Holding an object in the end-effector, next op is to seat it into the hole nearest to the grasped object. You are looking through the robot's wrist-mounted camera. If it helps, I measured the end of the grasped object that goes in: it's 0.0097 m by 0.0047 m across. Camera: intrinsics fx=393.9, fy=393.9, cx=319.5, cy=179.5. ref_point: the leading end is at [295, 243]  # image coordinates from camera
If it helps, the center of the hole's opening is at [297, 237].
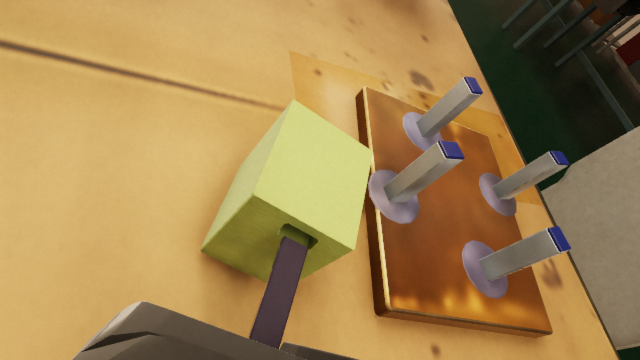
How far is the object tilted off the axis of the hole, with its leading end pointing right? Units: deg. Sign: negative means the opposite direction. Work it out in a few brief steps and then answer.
Leading end at [295, 243]
30 mm back along its center line: [265, 335]
If it were straight, that would be at [267, 334]
The difference has a component of 1.8 px left
At about 3.62 px/mm, that's 1.8 / 3.62 = 0.5 mm
Its back end leans asin(0.5 / 30) = 1° that way, so its leading end points right
Answer: 1

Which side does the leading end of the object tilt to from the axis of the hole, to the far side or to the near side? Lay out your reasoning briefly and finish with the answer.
Leading end at [295, 243]
30 mm back along its center line: [265, 335]
If it were straight, that would be at [267, 334]
The difference has a component of 1.9 px to the far side
At about 1.16 px/mm, that's 1.9 / 1.16 = 1.6 mm
Its back end leans asin(1.6 / 30) = 3° that way, so its leading end points to the near side
Answer: Near side

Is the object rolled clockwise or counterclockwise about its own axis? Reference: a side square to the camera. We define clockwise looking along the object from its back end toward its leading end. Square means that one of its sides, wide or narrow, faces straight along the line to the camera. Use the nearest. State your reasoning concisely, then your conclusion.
Across its leading end, its midline runs from [282, 236] to [307, 249]
Square to the camera, that would run from [281, 238] to [309, 247]
So it's rolled about 18° clockwise
Answer: Clockwise

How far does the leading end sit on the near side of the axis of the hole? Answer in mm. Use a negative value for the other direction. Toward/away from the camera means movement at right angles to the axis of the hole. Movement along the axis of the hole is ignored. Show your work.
Leading end at [295, 243], hole at [297, 237]
Gap along the axis ≈ 3.8 mm
Pushed straight in, it lands at [298, 233]
Its miss has a component of 3.7 px to the near side
Scale that way ≈ 1.59 px/mm
Offset = 3.7 / 1.59 = 2.3 mm
Answer: 2.3
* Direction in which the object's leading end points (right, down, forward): [0.24, -0.76, 0.60]
